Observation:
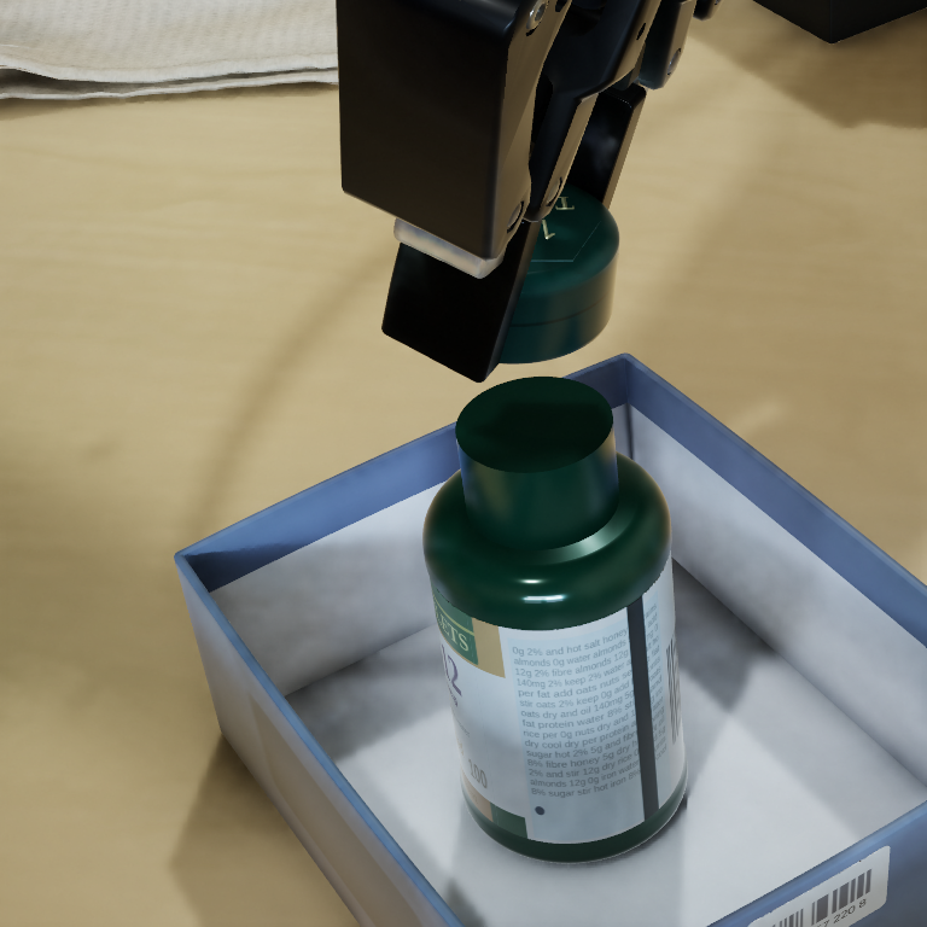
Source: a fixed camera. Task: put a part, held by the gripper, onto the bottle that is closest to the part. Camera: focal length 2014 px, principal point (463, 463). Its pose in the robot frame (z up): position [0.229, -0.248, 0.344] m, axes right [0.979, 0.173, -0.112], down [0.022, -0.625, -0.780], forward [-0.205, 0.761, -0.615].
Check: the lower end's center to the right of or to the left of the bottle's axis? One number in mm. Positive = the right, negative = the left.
-2.2
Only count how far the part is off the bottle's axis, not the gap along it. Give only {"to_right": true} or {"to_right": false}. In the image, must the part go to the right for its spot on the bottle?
{"to_right": true}
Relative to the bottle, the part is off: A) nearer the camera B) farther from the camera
B
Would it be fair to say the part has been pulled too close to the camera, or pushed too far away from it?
pushed
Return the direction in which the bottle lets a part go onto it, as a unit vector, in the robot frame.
[0.00, 0.00, -1.00]
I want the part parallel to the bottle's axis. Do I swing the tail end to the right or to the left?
left
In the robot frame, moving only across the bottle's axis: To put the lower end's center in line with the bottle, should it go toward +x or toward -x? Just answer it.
+x
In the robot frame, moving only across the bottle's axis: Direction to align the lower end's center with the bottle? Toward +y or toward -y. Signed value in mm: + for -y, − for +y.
2.8
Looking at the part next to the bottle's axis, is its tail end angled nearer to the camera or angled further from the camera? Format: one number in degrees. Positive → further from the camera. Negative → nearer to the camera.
-1.5
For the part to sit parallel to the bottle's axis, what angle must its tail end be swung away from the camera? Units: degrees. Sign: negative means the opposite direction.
1.5
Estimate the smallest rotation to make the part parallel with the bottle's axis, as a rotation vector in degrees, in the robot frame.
[0, -8, 0]
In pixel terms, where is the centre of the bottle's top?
(533, 423)
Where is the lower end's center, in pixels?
(508, 303)
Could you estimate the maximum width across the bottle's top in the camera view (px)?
159 px
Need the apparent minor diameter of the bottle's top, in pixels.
95 px
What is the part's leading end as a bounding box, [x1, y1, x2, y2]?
[403, 246, 613, 366]
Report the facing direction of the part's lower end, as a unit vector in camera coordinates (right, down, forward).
[-0.02, 0.77, 0.64]
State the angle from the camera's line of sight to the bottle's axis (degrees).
52.9°
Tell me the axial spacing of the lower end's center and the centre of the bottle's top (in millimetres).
26.2 mm
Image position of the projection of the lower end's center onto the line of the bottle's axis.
(521, 312)
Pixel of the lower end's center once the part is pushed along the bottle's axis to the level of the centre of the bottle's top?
(521, 414)
